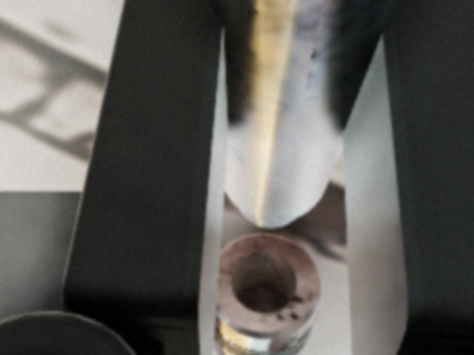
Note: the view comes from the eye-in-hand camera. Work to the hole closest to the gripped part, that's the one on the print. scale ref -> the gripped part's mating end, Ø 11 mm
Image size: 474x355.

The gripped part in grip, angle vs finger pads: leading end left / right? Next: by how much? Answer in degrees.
0°
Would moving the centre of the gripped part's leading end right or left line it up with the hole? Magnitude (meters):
0.000 m
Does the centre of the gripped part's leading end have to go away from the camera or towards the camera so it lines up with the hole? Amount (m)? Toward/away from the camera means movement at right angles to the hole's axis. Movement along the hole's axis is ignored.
Away, 0.001 m
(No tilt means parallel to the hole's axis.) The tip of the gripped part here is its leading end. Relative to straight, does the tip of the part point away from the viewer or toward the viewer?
away
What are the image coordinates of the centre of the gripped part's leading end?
[270, 193]
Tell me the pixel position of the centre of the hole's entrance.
[264, 281]
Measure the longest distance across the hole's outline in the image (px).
66 px
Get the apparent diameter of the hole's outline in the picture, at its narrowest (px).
61 px
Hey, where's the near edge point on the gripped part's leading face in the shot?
[267, 228]
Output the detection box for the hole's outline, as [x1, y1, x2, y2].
[231, 251, 296, 313]
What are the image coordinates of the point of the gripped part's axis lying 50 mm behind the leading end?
[291, 62]
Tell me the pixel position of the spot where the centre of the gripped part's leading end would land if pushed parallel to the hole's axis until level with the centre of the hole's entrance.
[262, 288]
